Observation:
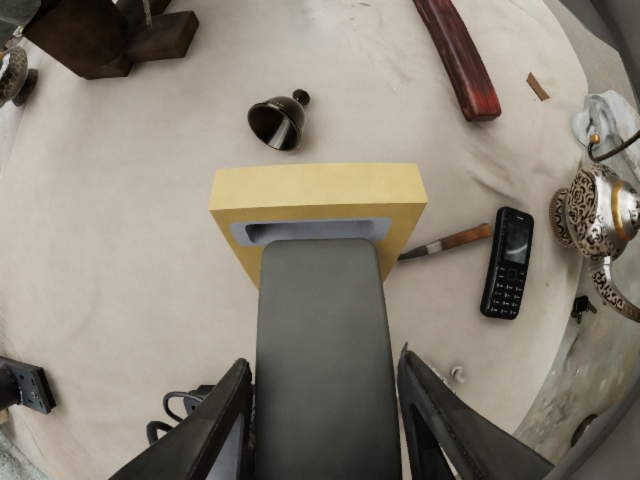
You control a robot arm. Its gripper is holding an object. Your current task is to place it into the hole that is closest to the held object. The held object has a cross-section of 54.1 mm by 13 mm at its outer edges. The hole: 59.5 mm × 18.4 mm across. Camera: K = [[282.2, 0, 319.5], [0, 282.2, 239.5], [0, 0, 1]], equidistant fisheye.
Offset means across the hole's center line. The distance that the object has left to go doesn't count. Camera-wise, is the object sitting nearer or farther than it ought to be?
farther
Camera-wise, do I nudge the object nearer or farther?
nearer
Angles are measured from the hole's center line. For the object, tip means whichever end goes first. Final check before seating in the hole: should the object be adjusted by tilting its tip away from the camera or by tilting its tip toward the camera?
It should be adjusted by tilting its tip 5° toward the camera.
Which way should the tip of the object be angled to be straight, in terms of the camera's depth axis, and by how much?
Toward the camera, 5°
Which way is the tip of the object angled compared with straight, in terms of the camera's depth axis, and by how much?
Away from the camera, 5°
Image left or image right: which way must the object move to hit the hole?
Image left
